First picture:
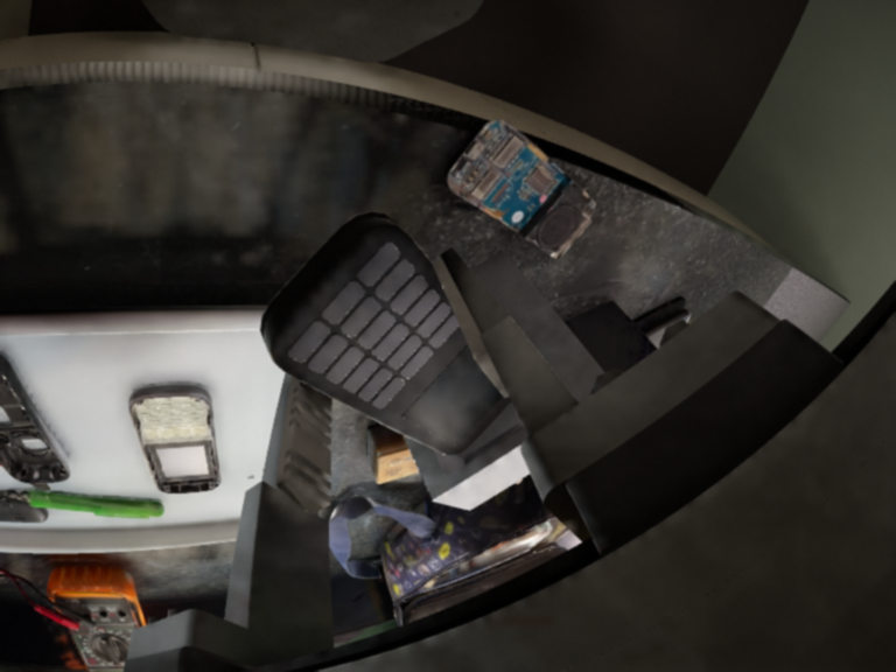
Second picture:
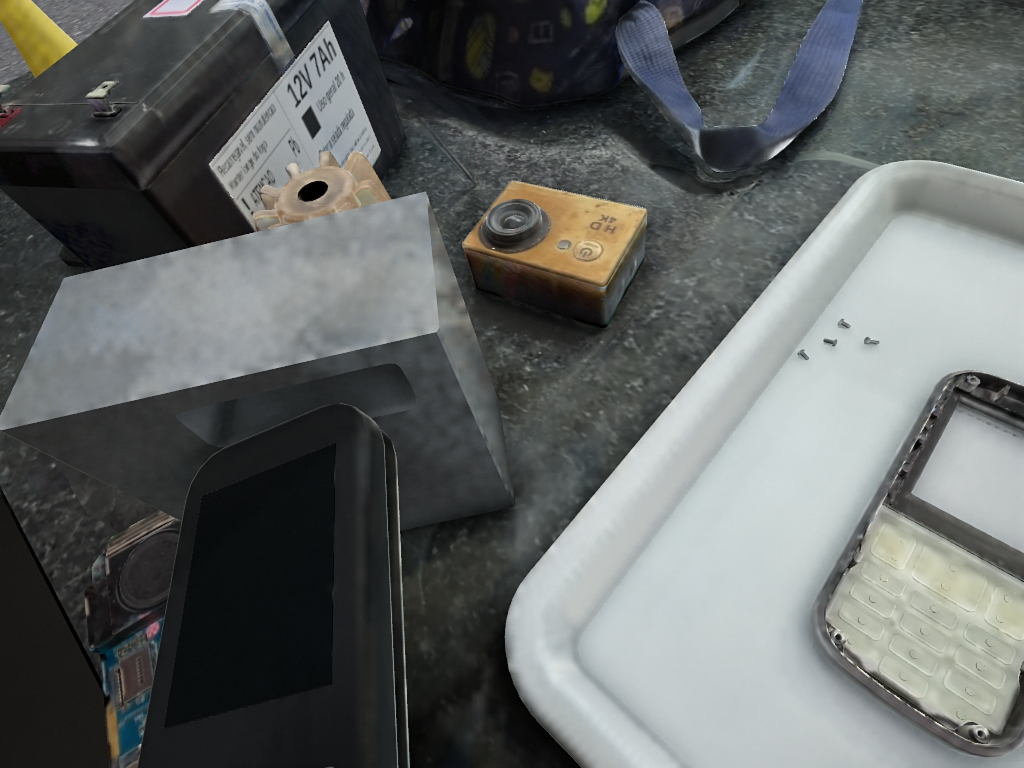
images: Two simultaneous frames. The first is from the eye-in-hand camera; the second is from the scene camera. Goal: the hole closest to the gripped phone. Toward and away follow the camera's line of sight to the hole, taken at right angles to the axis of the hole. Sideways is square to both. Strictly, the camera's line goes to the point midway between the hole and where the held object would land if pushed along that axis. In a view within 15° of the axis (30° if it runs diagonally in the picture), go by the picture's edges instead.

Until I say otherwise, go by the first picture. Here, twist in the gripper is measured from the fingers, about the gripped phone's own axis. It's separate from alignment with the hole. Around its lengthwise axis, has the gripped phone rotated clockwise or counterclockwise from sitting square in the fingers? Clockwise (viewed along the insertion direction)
Counterclockwise

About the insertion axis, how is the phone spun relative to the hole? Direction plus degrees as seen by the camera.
CCW 13°

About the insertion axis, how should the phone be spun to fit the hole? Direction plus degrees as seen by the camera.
CW 13°

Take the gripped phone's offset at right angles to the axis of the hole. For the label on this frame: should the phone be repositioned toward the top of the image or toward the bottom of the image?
Bottom

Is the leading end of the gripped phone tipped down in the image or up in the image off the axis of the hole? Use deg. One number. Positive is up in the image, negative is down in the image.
0
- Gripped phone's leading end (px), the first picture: (483, 412)
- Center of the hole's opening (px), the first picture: (483, 430)
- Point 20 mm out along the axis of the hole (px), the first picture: (464, 417)
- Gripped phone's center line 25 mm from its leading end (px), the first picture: (458, 393)
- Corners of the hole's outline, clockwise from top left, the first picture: (429, 443), (520, 382), (541, 414), (445, 477)
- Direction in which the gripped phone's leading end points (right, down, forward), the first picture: [0.43, 0.44, 0.79]
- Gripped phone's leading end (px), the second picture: (295, 437)
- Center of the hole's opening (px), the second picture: (301, 408)
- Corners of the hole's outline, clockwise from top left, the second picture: (166, 412), (397, 361), (423, 406), (219, 451)
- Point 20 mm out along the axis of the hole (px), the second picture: (293, 498)
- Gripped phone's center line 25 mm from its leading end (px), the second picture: (286, 552)
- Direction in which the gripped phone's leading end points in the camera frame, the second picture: [-0.17, -0.81, 0.56]
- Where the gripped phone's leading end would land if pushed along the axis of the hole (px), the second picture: (296, 426)
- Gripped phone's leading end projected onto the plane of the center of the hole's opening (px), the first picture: (485, 414)
